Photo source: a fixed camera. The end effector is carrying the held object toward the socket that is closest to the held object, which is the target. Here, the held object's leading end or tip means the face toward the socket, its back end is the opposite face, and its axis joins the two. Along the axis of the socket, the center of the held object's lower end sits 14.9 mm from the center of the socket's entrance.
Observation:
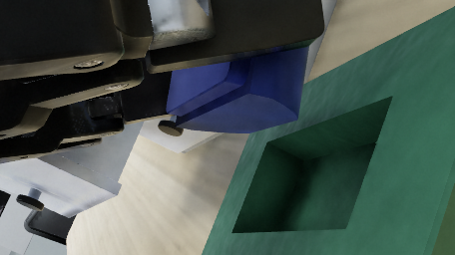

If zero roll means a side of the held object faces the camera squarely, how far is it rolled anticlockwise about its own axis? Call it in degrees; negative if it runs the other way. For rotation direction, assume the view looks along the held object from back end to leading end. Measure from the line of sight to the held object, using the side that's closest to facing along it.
17

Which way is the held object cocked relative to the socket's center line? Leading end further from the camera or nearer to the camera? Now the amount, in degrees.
5° further

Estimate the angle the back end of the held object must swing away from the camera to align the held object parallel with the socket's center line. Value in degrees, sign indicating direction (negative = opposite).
5

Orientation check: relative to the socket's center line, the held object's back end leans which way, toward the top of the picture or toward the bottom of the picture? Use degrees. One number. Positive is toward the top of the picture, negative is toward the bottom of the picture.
-14

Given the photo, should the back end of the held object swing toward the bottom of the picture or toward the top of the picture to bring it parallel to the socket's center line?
up

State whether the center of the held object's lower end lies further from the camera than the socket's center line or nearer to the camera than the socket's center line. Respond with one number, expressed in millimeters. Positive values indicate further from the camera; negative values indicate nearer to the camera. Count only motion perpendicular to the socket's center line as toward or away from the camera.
12.4

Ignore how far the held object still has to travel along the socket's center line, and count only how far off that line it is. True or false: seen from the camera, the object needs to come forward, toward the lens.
True

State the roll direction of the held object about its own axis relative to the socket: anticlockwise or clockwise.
clockwise
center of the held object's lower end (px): (280, 71)
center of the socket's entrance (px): (298, 176)
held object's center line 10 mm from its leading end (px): (247, 63)
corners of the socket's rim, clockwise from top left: (267, 142), (393, 95), (346, 229), (231, 233)
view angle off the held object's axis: 68°
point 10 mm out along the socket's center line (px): (266, 160)
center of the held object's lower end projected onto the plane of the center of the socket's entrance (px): (324, 94)
